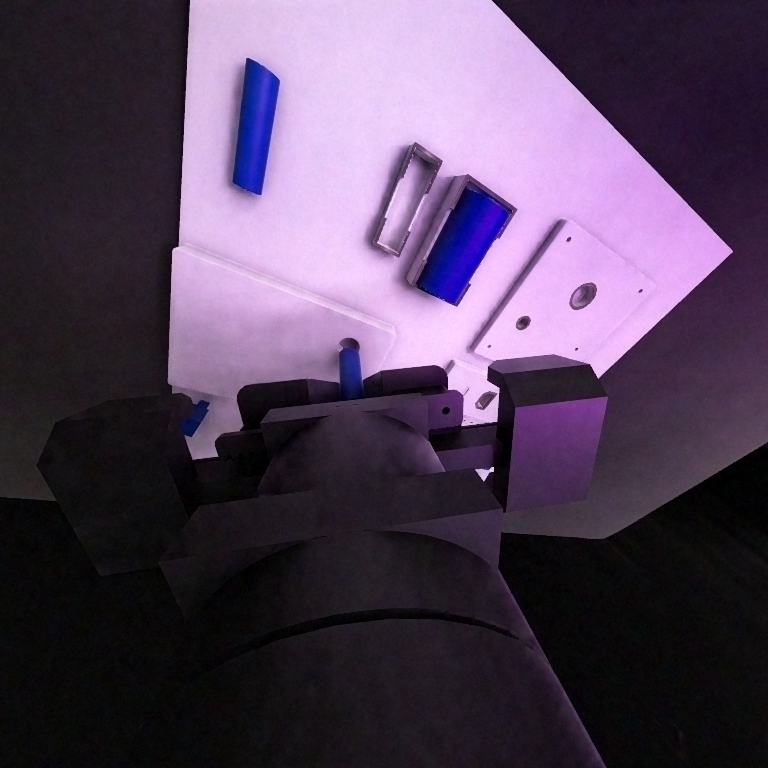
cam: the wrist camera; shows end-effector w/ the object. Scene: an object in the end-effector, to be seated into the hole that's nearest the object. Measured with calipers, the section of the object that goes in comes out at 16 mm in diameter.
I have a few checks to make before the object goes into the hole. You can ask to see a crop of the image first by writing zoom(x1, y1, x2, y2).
zoom(290, 330, 390, 430)
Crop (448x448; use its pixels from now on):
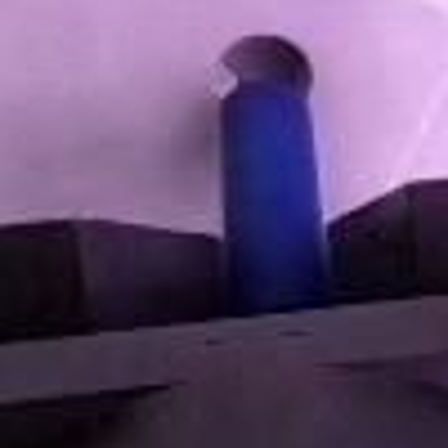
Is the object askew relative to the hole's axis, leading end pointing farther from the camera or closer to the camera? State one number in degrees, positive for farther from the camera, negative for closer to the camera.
-12
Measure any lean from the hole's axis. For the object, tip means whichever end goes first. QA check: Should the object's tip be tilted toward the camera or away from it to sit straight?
The tip should be tilted 12° away from the camera.
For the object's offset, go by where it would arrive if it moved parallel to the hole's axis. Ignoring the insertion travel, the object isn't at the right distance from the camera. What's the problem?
It's too far from the camera.
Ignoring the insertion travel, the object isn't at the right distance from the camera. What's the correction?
Bring it closer to the camera.
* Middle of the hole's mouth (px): (263,79)
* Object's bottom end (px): (264,113)
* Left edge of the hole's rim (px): (214,80)
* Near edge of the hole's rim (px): (261,34)
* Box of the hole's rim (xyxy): [214, 35, 311, 120]
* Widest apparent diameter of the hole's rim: 97 px
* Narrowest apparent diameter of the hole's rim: 85 px
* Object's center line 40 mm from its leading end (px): (278,293)
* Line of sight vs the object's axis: 42°
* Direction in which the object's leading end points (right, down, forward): [-0.14, -0.74, 0.66]
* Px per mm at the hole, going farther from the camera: 5.1
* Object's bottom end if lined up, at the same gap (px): (264,100)
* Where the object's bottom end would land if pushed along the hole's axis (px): (263,91)
